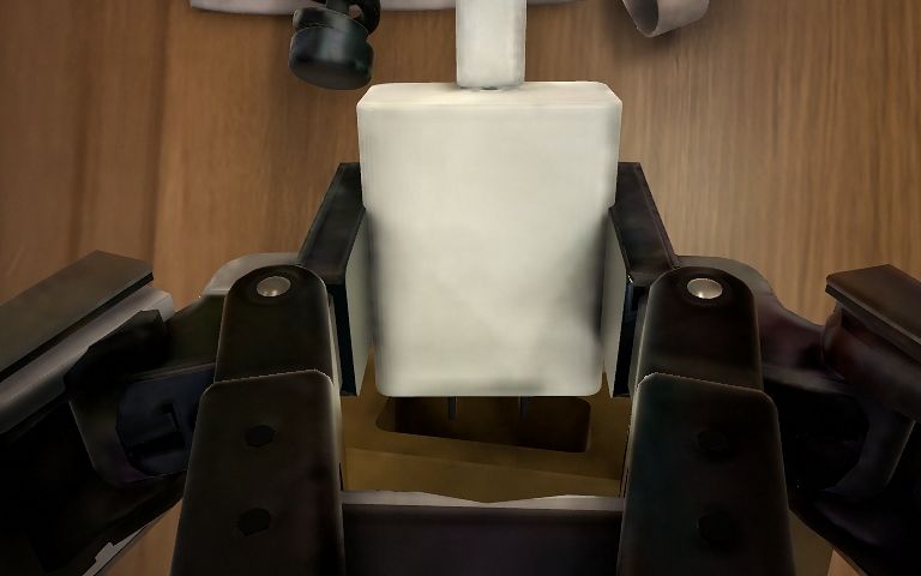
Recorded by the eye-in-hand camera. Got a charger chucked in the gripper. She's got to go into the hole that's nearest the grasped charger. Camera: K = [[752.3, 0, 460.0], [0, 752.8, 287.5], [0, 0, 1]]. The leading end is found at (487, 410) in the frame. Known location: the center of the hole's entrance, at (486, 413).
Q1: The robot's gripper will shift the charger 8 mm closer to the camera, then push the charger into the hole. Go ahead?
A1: No. That move goes the wrong way. Tilt the charger's tail end 3° right and 6° farther from the camera, pivoting on its leading end. Turn it 8° clockwise, as seen from its tail end. Shift the charger 8 mm farther from the camera. Then push it straight in.
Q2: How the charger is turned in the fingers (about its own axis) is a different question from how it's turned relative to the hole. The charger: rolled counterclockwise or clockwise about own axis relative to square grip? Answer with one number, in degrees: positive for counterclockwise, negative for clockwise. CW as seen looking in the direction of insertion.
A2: 1
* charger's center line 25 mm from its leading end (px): (487, 283)
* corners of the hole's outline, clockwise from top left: (398, 378), (590, 399), (592, 455), (371, 429)
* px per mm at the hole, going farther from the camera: 2.5
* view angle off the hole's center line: 62°
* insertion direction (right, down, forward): [-0.05, 0.95, 0.31]
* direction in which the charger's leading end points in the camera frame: [0.01, 0.91, 0.41]
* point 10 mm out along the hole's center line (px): (489, 365)
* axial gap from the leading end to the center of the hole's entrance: 5 mm
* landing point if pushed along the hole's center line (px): (486, 433)
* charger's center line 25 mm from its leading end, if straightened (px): (496, 278)
